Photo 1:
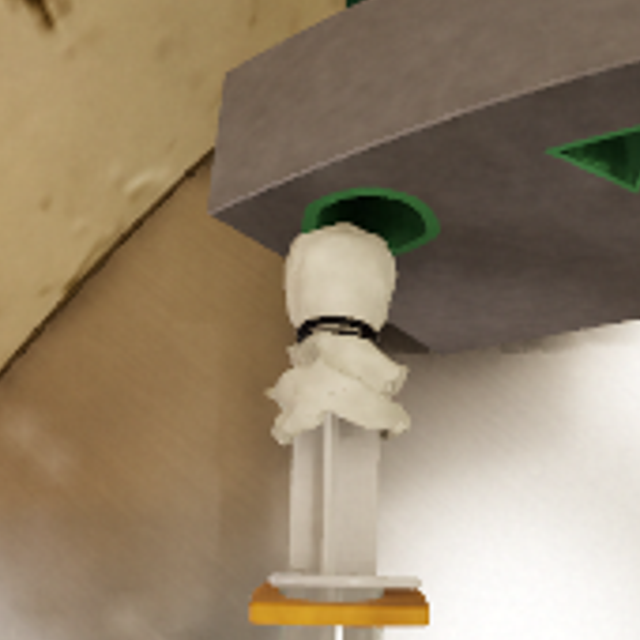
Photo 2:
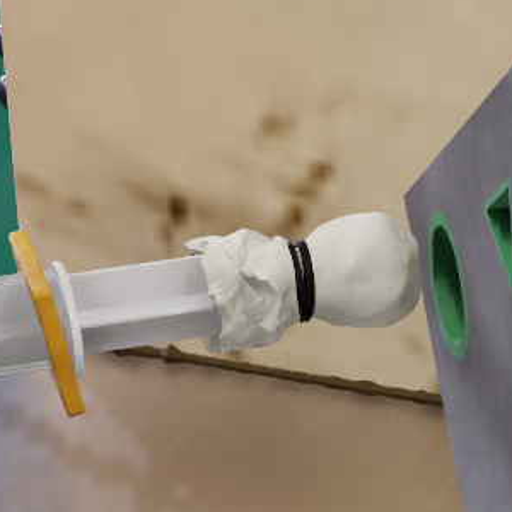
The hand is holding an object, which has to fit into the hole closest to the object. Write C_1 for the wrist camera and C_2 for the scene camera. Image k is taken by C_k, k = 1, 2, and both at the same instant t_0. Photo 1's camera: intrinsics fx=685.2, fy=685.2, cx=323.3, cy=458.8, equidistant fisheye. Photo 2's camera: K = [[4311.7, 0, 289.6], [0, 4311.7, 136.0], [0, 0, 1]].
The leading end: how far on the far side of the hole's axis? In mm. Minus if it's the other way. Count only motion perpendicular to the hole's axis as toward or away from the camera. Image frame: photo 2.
3.7
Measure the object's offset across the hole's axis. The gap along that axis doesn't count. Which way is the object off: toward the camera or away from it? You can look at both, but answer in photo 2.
Away from the camera, 3.7 mm.
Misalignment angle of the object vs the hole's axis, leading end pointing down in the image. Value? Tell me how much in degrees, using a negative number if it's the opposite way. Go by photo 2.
0
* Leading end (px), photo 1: [341, 236]
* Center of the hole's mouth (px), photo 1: [370, 225]
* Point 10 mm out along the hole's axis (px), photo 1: [370, 273]
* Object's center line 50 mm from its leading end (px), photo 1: [336, 520]
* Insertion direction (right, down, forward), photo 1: [0.02, -0.98, 0.20]
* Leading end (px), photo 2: [417, 265]
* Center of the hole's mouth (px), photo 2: [448, 286]
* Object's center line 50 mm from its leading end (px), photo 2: [121, 310]
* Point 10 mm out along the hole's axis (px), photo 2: [389, 295]
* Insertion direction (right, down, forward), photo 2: [0.97, -0.14, 0.18]
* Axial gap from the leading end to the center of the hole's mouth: 3.7 mm
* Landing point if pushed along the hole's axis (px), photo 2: [439, 261]
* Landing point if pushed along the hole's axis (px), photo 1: [342, 219]
